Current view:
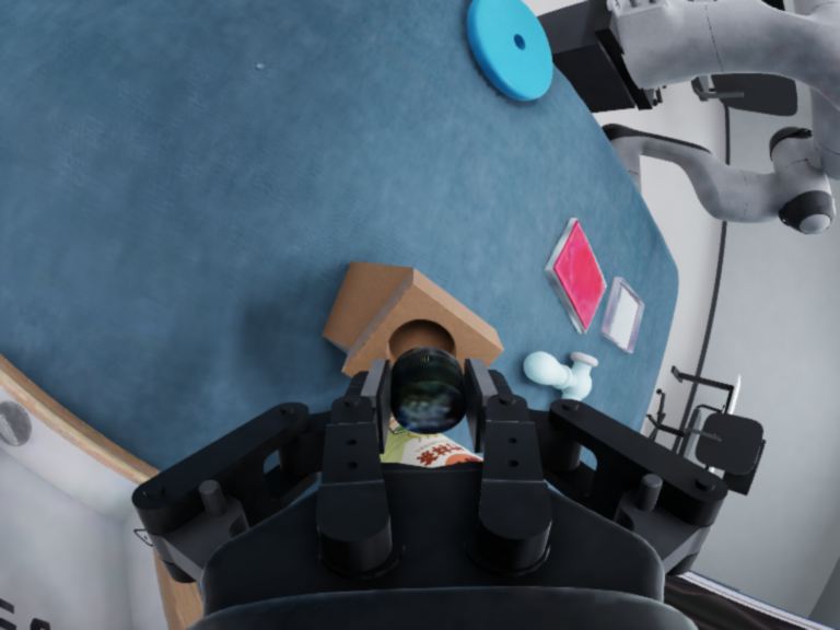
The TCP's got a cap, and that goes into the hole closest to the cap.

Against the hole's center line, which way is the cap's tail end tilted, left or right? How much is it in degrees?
right, 1°

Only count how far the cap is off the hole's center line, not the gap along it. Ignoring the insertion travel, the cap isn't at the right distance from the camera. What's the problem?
It's too close to the camera.

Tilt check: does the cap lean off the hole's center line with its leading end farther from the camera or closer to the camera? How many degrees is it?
closer, 12°

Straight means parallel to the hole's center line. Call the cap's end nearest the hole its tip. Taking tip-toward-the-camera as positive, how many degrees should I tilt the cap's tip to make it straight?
-12 degrees
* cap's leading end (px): [427, 374]
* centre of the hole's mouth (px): [421, 352]
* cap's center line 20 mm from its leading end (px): [429, 410]
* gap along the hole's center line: 27 mm
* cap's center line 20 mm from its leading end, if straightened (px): [427, 401]
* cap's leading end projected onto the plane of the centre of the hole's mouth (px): [426, 345]
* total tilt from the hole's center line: 12°
